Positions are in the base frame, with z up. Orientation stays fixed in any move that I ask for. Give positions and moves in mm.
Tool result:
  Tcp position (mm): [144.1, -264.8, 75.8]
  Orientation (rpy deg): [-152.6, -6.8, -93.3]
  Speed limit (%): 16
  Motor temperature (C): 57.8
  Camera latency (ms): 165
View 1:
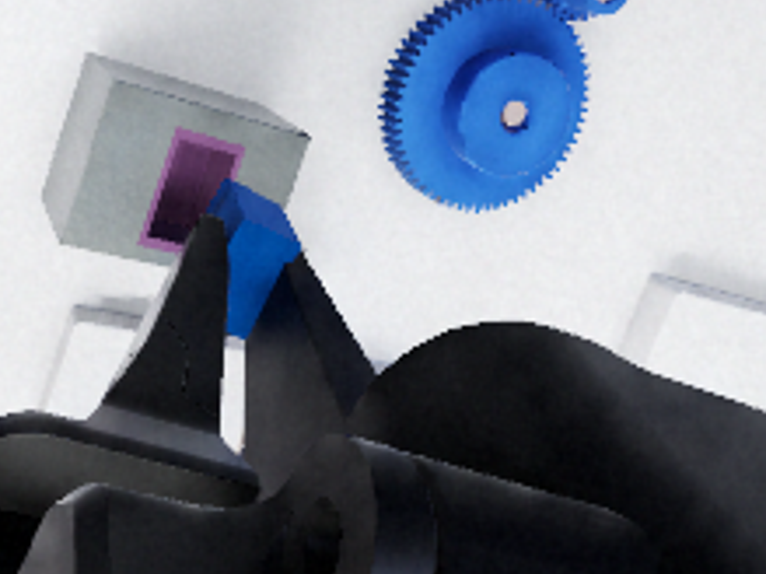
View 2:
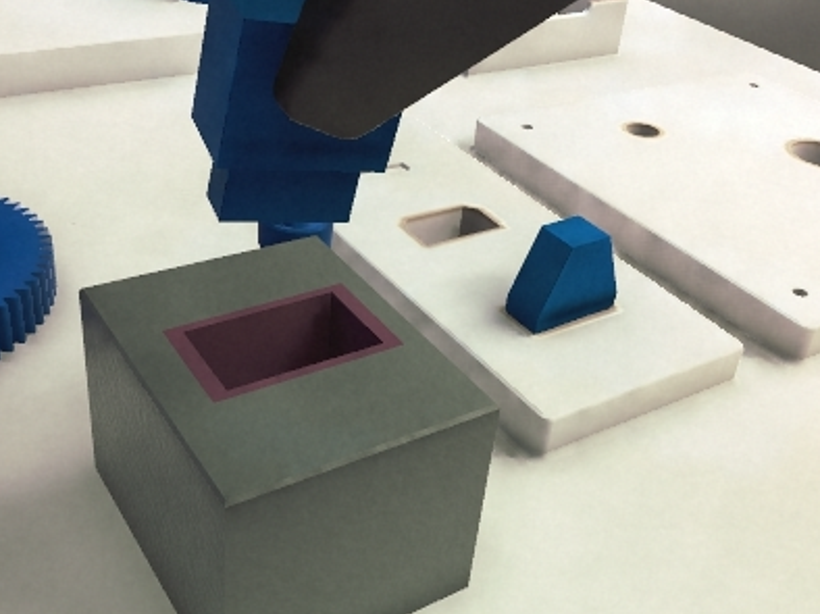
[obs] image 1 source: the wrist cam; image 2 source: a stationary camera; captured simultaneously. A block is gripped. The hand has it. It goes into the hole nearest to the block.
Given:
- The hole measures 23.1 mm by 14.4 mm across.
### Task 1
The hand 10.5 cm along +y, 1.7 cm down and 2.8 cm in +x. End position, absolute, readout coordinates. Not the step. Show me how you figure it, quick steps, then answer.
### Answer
Now at [144.1, -264.8, 75.8]
Move by [28.0, 105.0, -17.0]
x: 144.1 + 28.0 = 172.1
y: -264.8 + 105.0 = -159.8
z: 75.8 - 17.0 = 58.8
Final answer: [172.1, -159.8, 58.8]
